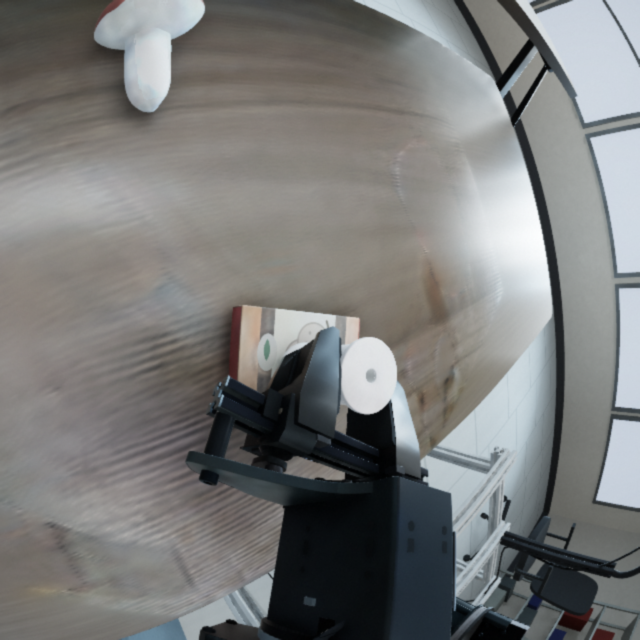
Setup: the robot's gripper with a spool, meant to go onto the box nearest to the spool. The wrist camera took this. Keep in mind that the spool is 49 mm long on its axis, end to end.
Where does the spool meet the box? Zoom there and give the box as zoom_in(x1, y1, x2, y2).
zoom_in(180, 190, 430, 440)
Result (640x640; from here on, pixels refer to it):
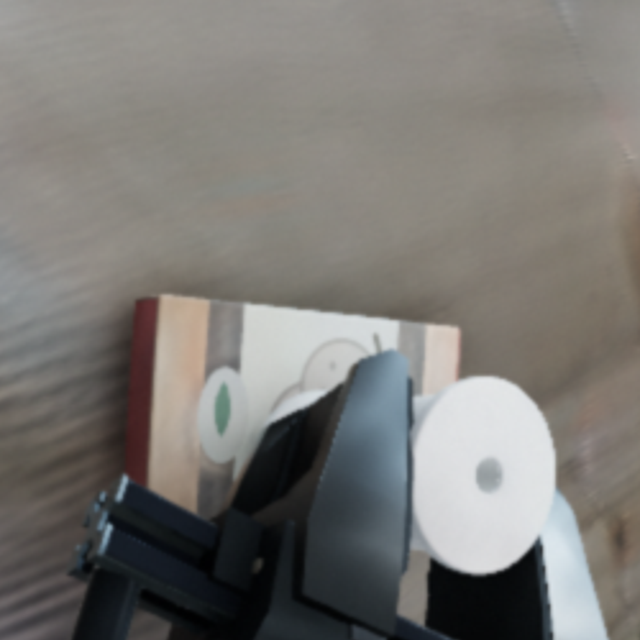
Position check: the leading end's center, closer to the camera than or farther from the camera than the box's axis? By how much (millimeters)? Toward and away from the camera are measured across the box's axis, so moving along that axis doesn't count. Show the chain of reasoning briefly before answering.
Leading end at [319, 466], box at [322, 429]
Gap along the axis ≈ 4.6 mm
Pushed straight on, it lands at [307, 463]
Its miss has a component of 7.5 px closer to the camera
Scale that way ≈ 4.16 px/mm
Offset = 7.5 / 4.16 = 1.8 mm
Final answer: 1.8 mm closer
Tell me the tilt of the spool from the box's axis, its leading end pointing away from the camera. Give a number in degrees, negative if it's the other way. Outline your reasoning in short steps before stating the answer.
If it were straight, the spool would be seen about 33° from end-on
It's seen about 31° from end-on
Its rear end leans 33 - 31 = 2° closer to the camera, so its leading end points farther from the camera
Final answer: +2
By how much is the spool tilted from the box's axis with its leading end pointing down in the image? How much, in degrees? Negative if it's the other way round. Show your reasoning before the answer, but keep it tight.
Leading end at [319, 466]
30 mm back along its center line: [412, 472]
If it were straight, that would be at [413, 489]
The difference has a component of 16.7 px up in the image
At about 5.93 px/mm, that's 16.7 / 5.93 = 2.8 mm
Its rear end leans asin(2.8 / 30) = 5° that way, so its leading end points down in the image
Final answer: +5
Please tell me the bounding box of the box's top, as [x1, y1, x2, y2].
[146, 292, 464, 554]
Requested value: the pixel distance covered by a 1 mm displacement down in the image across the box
4.9
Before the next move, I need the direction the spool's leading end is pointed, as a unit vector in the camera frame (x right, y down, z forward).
[-0.56, 0.10, 0.82]
